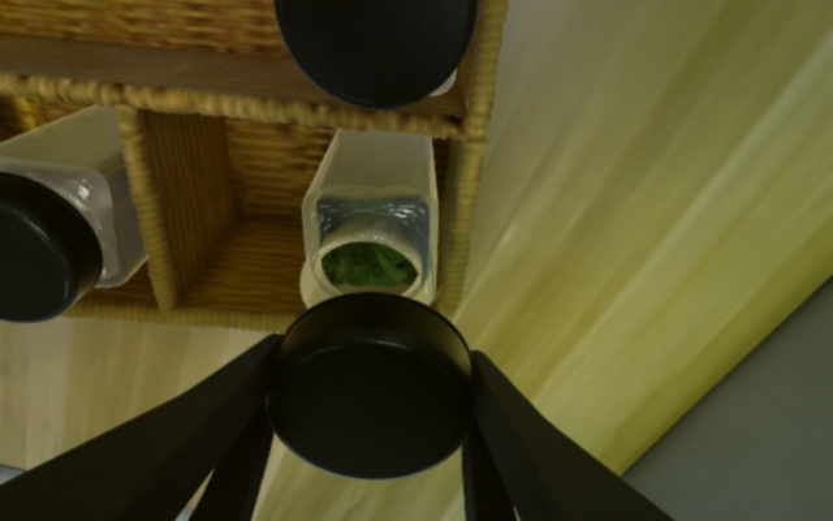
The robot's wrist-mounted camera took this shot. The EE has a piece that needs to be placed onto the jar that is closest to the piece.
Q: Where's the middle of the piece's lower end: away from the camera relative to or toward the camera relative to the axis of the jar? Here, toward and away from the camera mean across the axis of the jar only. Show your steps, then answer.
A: Leading end at x=375, y=370, jar at x=365, y=292
Gap along the axis ≈ 32.5 mm
Pushed straight on, it lands at x=384, y=289
Its miss has a component of 5.1 px toward the camera
Scale that way ≈ 2.92 px/mm
Offset = 5.1 / 2.92 = 1.7 mm
Final answer: toward
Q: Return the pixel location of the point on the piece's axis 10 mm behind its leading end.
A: x=371, y=405
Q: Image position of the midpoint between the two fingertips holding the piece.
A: x=376, y=362
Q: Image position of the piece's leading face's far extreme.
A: x=365, y=435
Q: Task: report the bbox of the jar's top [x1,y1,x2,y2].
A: [299, 233, 431, 342]
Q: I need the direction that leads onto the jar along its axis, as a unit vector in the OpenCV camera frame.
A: [0.01, -0.51, 0.86]
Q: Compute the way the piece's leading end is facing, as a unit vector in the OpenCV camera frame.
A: [0.01, -0.51, 0.86]
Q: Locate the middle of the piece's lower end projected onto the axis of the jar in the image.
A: x=351, y=373
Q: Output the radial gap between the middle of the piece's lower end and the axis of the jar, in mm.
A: 5.5 mm
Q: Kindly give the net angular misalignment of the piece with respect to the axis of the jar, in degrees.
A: 0 degrees
